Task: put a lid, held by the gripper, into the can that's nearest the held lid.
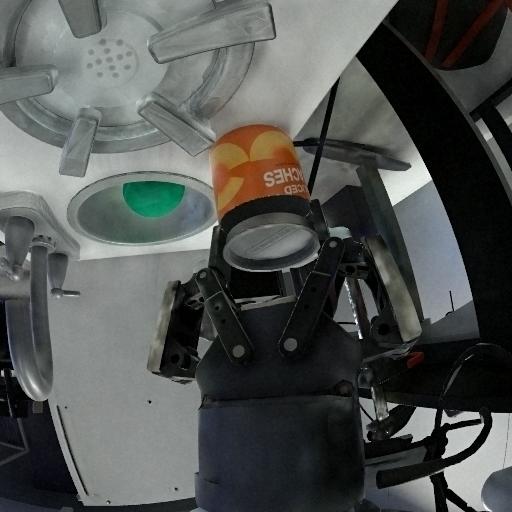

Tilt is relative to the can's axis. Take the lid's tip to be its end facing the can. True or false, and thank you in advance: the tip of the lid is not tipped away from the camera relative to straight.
False

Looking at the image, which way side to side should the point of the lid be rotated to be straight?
Left

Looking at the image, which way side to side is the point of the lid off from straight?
Right

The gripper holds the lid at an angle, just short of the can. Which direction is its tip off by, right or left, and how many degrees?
Right, 3.0 degrees

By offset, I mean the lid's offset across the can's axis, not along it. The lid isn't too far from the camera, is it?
Yes, it is.

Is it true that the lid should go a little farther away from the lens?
No
